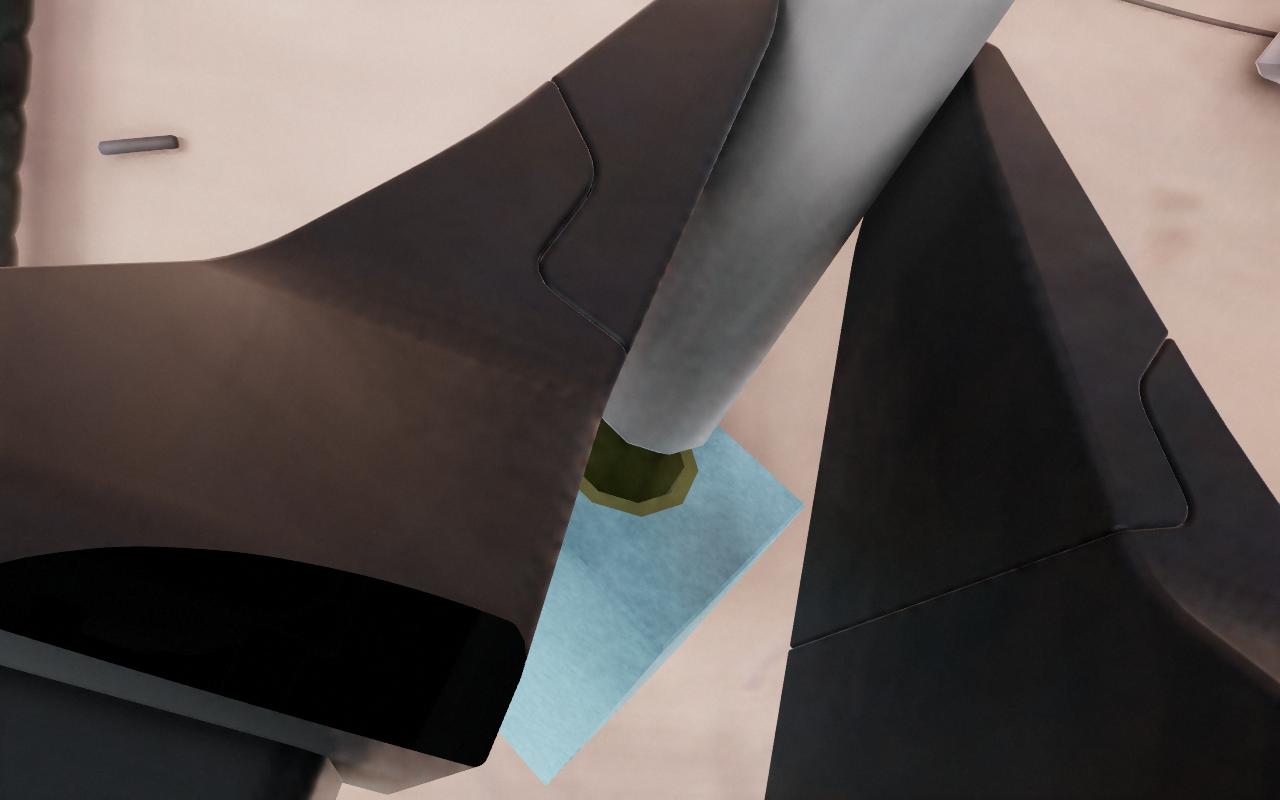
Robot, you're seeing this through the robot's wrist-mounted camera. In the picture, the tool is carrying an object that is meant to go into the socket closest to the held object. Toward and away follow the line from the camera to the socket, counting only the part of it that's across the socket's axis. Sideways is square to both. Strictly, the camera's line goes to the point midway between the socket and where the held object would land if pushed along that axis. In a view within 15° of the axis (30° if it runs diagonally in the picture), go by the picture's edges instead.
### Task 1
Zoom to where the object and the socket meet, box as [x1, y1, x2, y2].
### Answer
[370, 0, 1090, 720]
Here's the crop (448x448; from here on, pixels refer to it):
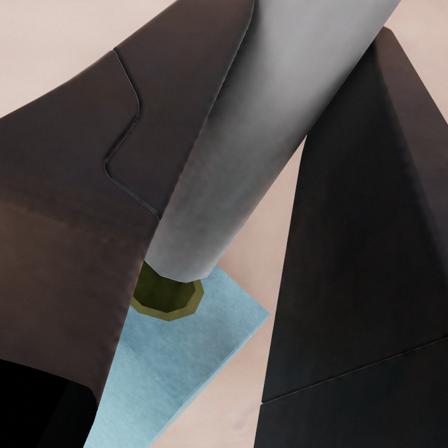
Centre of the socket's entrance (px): (158, 278)
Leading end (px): (172, 255)
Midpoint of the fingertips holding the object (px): (283, 20)
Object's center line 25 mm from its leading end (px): (225, 165)
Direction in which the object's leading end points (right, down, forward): [-0.36, 0.62, 0.70]

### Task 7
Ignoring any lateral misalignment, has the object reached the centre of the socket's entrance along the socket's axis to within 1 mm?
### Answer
No
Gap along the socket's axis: 11 mm
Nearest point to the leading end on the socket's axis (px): (176, 247)
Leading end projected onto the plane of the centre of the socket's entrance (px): (154, 287)

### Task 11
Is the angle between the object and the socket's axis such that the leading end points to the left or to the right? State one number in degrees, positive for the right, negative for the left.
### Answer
-0.5

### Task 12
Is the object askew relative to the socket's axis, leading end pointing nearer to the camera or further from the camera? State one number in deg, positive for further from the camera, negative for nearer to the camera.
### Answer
+0.9

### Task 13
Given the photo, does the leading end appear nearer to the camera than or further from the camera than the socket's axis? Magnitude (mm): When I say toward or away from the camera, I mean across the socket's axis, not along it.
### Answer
3 mm nearer

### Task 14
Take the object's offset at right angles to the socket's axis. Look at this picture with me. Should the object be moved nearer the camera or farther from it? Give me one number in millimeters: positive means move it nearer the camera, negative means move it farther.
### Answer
-3 mm
